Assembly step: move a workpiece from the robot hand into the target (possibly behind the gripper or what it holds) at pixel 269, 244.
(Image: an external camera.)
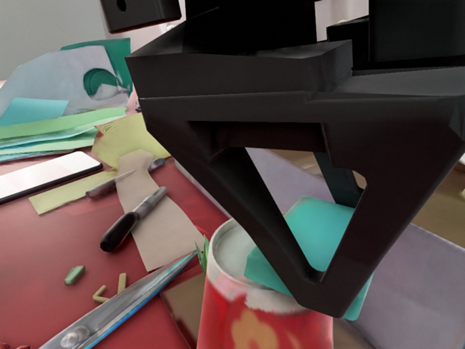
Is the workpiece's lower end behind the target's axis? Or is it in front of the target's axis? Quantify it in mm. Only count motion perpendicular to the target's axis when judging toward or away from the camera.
In front, 10.6 mm
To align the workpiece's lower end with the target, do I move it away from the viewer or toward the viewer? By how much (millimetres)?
Away, 10.6 mm
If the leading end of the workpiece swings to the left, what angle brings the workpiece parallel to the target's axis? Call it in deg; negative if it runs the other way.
1
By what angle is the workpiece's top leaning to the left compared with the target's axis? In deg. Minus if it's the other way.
1
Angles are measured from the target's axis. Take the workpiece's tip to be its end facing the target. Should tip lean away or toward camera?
toward
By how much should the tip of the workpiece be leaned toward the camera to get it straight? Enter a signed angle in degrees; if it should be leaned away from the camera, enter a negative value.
2°
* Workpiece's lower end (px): (318, 256)
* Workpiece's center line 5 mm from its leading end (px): (318, 246)
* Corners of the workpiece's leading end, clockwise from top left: (294, 212), (387, 237), (356, 324), (242, 277)
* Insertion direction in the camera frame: [0.06, 0.90, 0.43]
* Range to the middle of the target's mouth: 14.5 cm
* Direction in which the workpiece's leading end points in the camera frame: [0.09, 0.89, 0.46]
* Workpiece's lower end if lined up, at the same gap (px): (269, 237)
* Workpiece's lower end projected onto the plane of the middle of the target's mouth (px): (317, 264)
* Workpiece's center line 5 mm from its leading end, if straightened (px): (318, 246)
